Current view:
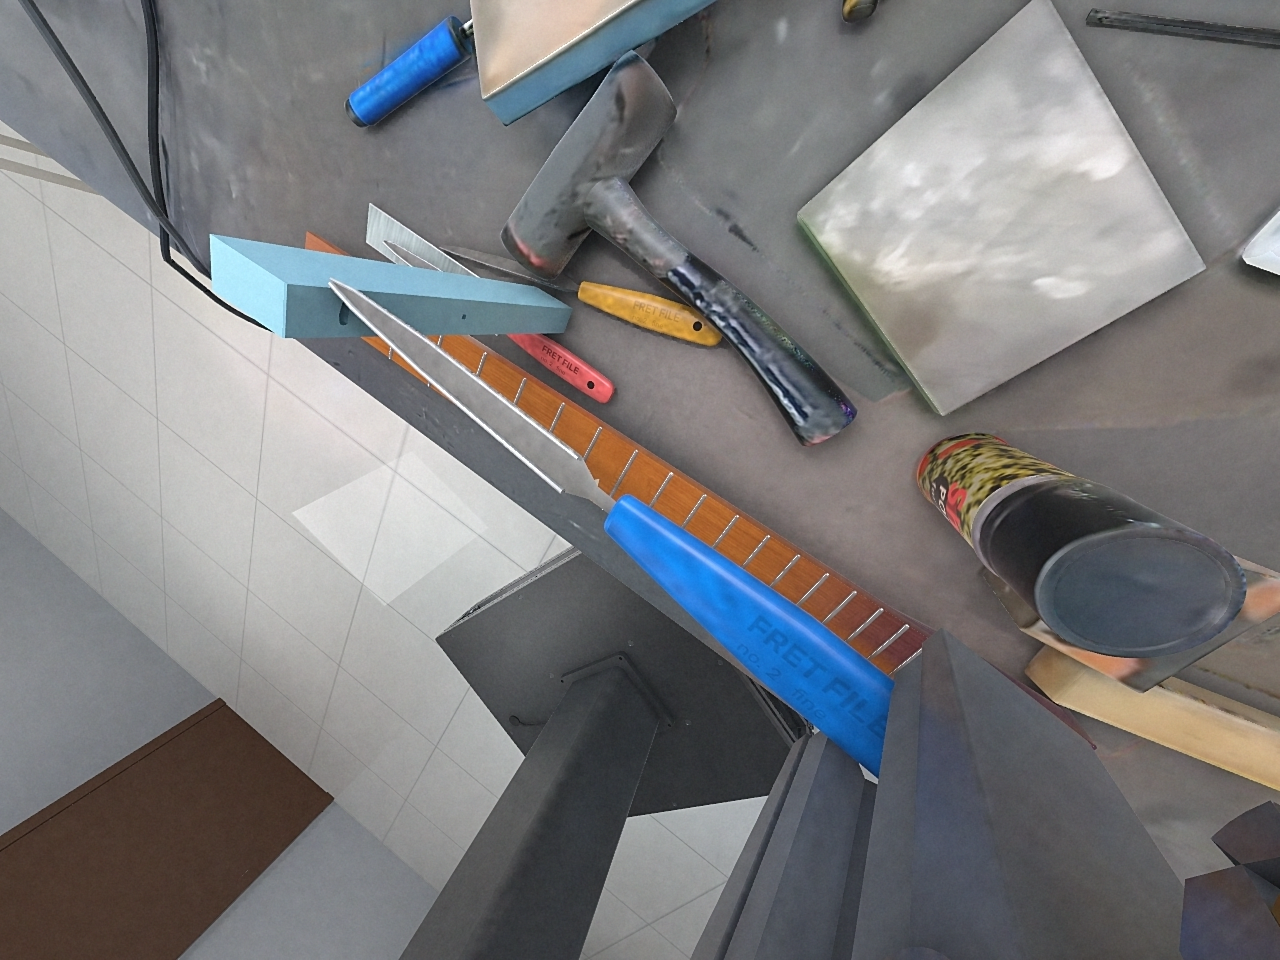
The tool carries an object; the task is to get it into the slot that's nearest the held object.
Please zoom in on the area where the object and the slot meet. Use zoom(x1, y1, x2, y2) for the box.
zoom(230, 220, 420, 410)
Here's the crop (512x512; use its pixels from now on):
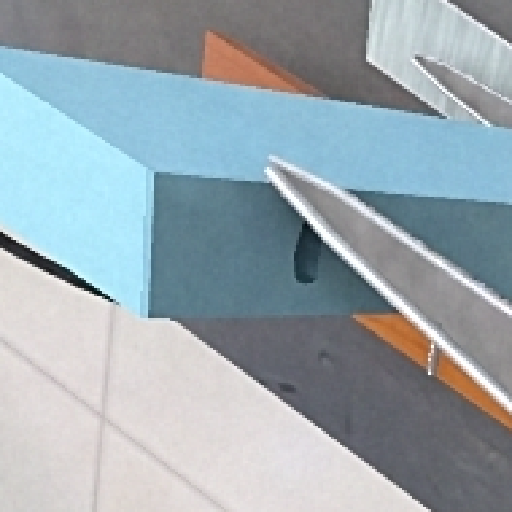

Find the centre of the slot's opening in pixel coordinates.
(307, 249)

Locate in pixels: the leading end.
(272, 166)

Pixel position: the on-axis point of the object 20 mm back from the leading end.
(382, 256)

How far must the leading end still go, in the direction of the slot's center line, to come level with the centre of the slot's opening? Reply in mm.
1 mm

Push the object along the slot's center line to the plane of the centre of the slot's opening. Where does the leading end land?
(266, 163)

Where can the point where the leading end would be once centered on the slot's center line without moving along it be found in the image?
(312, 253)

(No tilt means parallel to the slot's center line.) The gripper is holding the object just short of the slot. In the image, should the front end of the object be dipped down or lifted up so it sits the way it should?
down

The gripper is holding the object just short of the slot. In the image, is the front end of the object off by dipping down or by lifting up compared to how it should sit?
up

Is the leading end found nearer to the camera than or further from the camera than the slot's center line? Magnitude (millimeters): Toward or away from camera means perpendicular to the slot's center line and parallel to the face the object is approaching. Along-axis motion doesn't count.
nearer, 9 mm

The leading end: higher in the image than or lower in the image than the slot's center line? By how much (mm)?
higher, 6 mm

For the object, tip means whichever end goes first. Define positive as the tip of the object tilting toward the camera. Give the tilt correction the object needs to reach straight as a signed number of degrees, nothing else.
8
